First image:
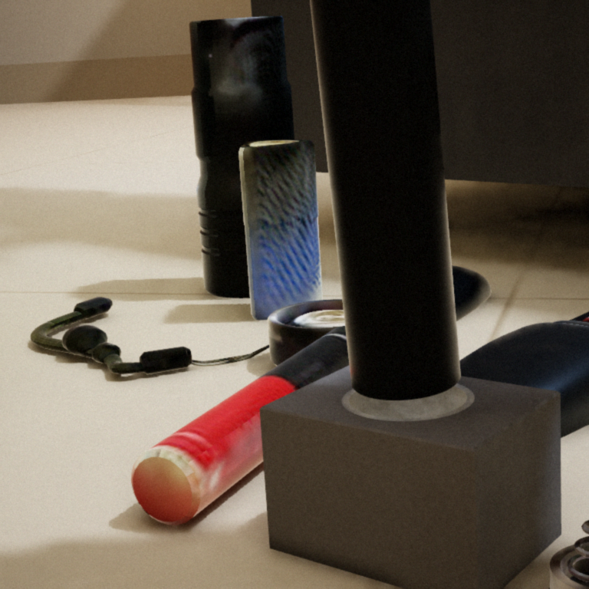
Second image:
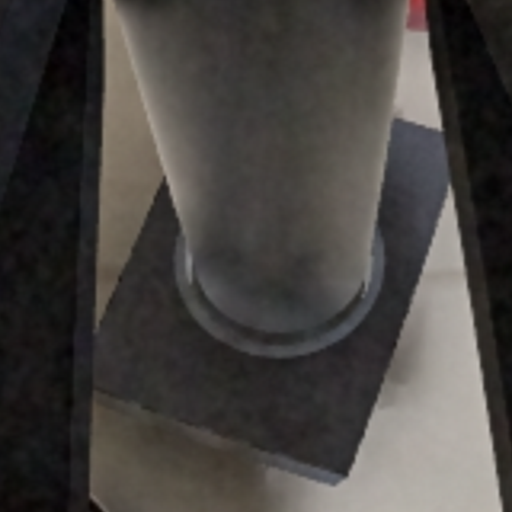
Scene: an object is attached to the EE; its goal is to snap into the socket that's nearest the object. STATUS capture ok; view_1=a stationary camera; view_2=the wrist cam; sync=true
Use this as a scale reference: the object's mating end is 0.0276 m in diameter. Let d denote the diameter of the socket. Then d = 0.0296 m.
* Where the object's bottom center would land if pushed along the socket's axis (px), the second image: (280, 257)
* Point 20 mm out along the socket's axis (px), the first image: (404, 322)
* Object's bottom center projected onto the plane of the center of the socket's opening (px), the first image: (406, 397)
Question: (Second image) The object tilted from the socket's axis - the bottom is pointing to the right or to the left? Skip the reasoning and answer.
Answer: Right
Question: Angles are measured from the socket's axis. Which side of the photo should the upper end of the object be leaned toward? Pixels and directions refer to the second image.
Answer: The right.
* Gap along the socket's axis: 4.4 mm
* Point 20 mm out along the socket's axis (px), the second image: (282, 231)
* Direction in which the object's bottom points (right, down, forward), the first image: [0.12, 0.96, 0.25]
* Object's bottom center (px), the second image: (281, 251)
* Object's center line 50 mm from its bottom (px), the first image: (387, 186)
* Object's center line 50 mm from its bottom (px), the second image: (274, 152)
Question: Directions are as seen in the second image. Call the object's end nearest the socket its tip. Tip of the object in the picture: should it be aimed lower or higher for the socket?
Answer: higher
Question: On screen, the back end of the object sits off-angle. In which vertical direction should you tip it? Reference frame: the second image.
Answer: Down
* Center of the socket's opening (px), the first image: (407, 398)
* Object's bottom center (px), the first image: (406, 381)
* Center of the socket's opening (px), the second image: (279, 258)
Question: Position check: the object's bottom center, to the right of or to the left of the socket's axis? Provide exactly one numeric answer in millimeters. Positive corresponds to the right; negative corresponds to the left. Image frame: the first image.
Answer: -0.2
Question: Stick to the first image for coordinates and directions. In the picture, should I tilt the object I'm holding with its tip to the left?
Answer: Yes
